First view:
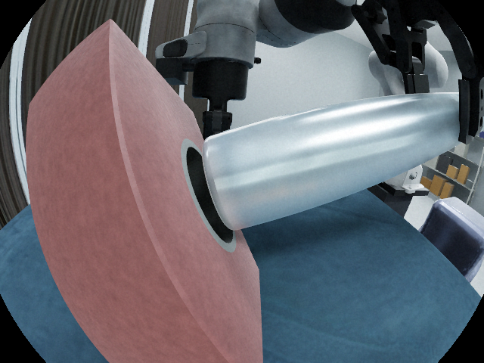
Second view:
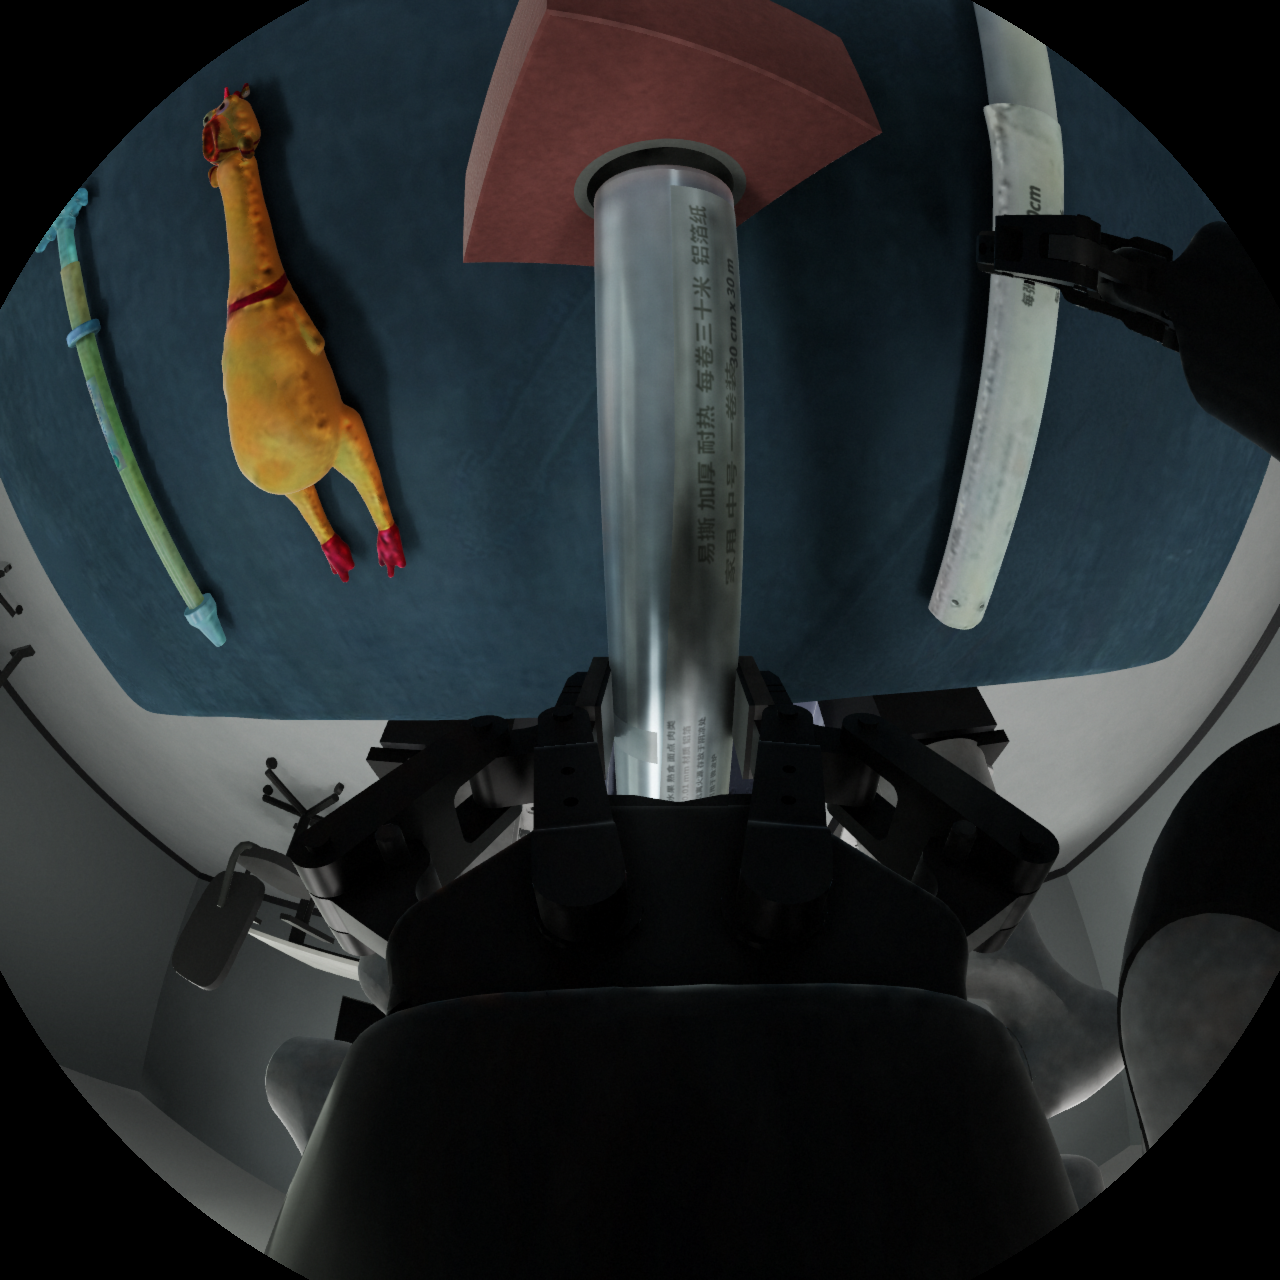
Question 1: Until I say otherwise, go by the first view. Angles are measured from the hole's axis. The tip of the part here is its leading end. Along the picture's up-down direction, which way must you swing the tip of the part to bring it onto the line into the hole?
Downward
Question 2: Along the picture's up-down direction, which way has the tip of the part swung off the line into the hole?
Upward
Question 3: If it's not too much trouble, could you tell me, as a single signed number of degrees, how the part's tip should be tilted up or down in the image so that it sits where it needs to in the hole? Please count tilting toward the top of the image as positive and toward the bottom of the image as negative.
-7°
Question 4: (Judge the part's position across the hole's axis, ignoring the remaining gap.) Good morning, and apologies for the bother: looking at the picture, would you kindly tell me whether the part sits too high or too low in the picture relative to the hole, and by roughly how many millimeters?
Too high, by 3 mm
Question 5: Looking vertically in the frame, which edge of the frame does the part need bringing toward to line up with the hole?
The bottom edge
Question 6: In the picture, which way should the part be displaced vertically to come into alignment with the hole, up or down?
Down
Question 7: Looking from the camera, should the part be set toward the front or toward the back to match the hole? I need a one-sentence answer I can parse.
It should be set toward the back.
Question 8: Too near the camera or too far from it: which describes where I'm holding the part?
Too near the camera.
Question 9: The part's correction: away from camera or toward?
Away from the camera.
